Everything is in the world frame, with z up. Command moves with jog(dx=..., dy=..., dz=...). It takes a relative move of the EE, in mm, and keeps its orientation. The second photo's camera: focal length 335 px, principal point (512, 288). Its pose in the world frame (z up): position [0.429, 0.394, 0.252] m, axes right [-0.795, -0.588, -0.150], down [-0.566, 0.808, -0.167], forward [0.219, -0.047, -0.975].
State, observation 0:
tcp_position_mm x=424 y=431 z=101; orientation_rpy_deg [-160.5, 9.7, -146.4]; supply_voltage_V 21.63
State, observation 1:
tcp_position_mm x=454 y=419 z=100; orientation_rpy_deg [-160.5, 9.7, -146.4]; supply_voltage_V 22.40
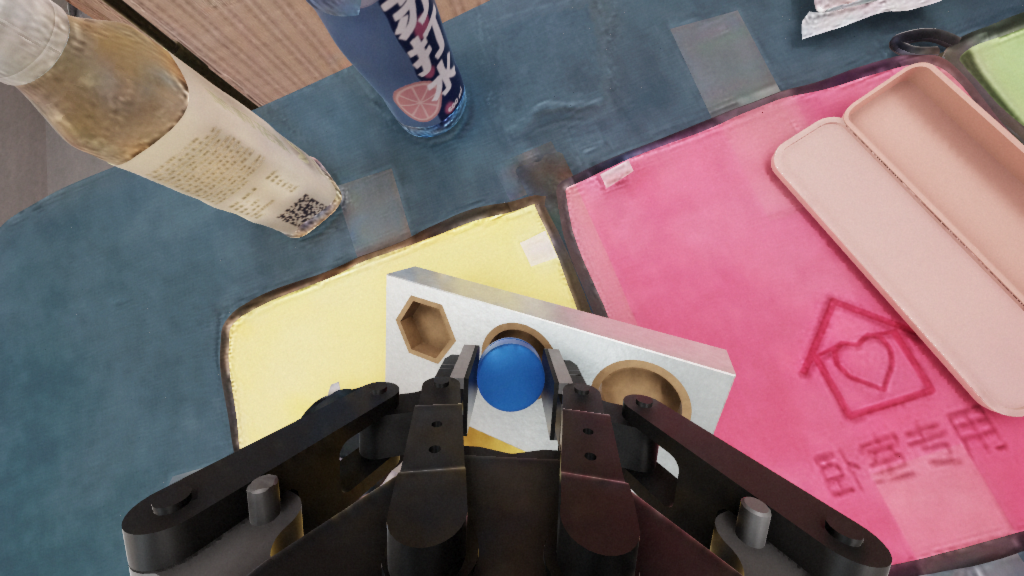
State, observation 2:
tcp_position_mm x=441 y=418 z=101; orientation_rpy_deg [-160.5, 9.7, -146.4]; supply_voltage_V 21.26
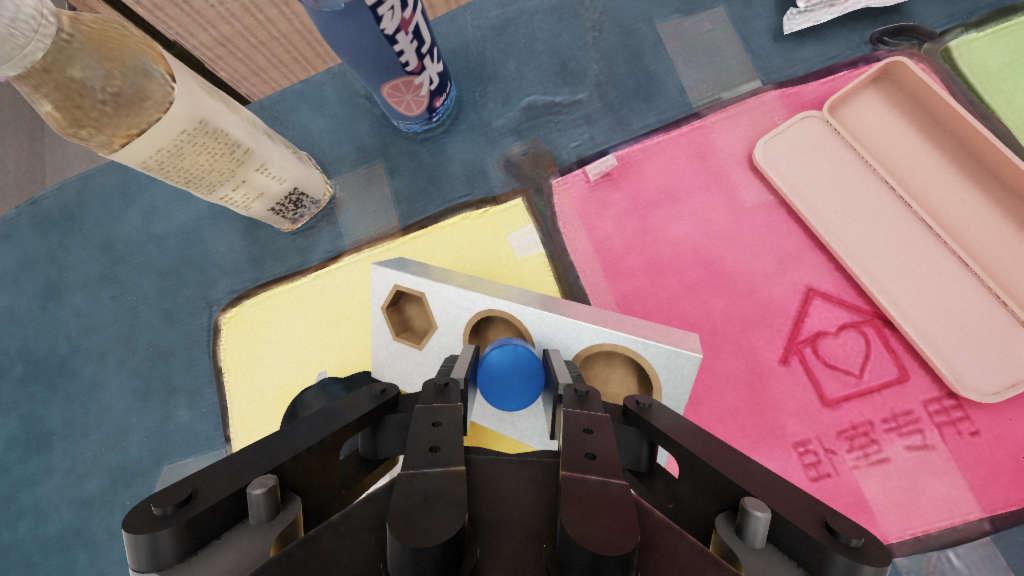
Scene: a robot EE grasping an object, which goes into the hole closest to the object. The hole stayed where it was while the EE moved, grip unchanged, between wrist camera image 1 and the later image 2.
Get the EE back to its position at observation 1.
jog(dx=13, dy=1, dz=-1)
